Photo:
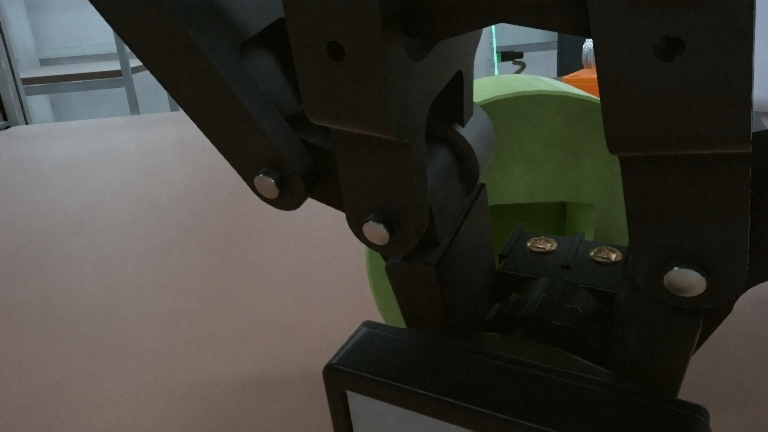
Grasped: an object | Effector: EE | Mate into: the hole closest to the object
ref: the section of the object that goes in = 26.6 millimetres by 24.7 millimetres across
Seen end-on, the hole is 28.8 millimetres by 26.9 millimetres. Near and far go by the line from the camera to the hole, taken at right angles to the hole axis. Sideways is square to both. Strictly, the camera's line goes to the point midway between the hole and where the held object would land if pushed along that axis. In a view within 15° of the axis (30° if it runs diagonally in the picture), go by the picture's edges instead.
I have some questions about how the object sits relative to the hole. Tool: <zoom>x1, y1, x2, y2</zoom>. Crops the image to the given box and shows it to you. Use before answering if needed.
<zoom>348, 12, 768, 432</zoom>
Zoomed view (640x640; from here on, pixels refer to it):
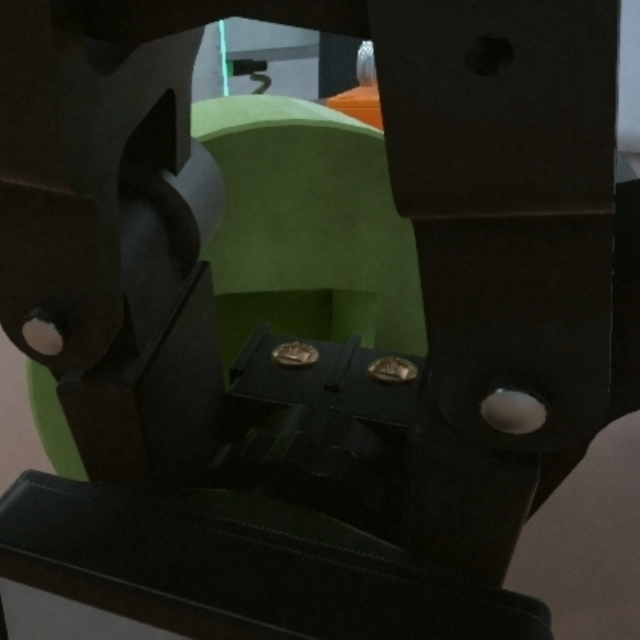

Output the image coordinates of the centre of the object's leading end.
[351, 404]

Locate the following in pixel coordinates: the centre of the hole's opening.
[276, 374]

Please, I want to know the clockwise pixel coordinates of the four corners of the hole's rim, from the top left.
[179, 295], [377, 285], [368, 449], [183, 455]

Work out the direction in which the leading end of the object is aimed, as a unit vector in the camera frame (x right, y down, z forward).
[0.47, -0.45, 0.76]

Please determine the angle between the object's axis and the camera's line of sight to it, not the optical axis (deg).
35°

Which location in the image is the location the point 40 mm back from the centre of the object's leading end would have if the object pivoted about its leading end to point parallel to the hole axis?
[456, 574]

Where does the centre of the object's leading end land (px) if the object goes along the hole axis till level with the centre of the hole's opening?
[334, 377]

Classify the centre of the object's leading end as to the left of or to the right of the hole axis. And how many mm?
right, 7 mm

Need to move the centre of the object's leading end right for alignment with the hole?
no

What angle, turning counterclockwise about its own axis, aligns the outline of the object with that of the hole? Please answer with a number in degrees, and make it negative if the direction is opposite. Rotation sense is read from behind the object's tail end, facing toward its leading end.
0

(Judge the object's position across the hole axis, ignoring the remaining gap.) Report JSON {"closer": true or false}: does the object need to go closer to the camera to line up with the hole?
{"closer": true}

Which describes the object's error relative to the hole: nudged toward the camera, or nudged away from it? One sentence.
It's nudged away from the camera.

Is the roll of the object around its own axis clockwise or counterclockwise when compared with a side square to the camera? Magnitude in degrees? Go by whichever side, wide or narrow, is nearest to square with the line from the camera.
counterclockwise, 15°

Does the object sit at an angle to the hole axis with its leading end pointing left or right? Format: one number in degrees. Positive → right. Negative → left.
27

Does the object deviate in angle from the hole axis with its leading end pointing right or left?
right
